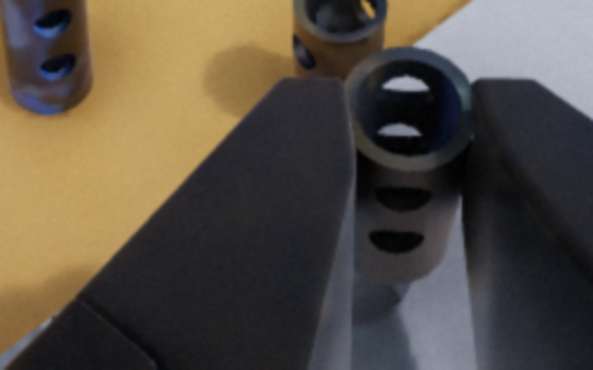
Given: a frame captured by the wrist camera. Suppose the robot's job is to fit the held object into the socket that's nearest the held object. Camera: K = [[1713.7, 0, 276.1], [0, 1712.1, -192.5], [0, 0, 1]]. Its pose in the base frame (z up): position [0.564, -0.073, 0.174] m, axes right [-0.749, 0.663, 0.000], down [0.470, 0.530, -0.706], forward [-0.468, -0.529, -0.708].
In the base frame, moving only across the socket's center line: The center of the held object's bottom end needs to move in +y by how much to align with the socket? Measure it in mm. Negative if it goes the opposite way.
-3.8
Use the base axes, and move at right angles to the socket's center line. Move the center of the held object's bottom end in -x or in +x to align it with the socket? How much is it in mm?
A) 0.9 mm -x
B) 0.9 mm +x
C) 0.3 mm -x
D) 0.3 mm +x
B
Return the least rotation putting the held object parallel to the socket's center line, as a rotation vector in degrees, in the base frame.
[6, -5, 0]
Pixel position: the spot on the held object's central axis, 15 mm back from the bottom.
(405, 129)
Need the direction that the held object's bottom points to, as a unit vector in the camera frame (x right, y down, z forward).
[-0.01, 0.61, 0.80]
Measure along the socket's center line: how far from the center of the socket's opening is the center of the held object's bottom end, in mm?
7.4 mm
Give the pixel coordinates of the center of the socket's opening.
(340, 254)
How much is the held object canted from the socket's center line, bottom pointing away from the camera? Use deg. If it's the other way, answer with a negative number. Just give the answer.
7
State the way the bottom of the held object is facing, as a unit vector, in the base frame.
[-0.08, -0.10, -0.99]
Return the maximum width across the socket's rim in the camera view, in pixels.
154 px
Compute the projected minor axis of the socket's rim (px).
137 px
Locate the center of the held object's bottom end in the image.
(390, 228)
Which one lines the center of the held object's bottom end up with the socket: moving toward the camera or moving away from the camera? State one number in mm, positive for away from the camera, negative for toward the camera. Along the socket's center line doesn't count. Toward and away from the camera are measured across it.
2.0
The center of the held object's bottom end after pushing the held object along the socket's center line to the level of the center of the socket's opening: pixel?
(385, 282)
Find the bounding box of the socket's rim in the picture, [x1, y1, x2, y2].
[264, 188, 416, 325]
